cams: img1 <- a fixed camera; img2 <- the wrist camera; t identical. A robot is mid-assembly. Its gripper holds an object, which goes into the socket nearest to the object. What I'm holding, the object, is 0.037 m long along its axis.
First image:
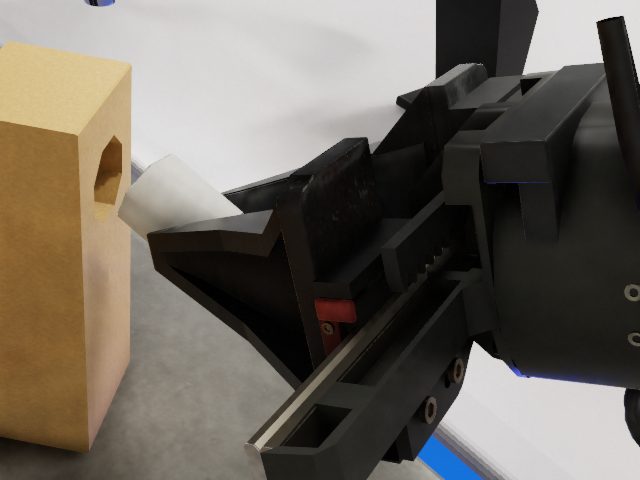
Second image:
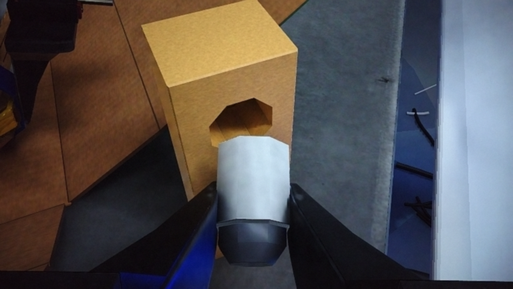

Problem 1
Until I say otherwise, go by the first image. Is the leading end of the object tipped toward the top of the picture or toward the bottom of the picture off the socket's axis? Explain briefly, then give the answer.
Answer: Leading end at (148, 187)
10 mm back along its center line: (175, 210)
If it were straight, that would be at (184, 193)
The difference has a component of 17.7 px toward the bottom of the picture
At about 3.68 px/mm, that's 17.7 / 3.68 = 4.8 mm
Its back end leans asin(4.8 / 10) = 29° that way, so its leading end points toward the top of the picture
=> up
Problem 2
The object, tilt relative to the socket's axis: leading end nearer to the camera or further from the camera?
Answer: further
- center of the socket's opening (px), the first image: (108, 179)
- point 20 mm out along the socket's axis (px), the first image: (180, 193)
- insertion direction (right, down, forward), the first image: [-0.98, -0.18, 0.02]
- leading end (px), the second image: (253, 148)
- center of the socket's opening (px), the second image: (242, 126)
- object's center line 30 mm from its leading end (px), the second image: (252, 241)
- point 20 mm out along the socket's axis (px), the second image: (265, 168)
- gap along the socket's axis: 11.1 mm
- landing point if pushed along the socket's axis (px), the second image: (241, 126)
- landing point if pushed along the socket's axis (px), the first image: (108, 179)
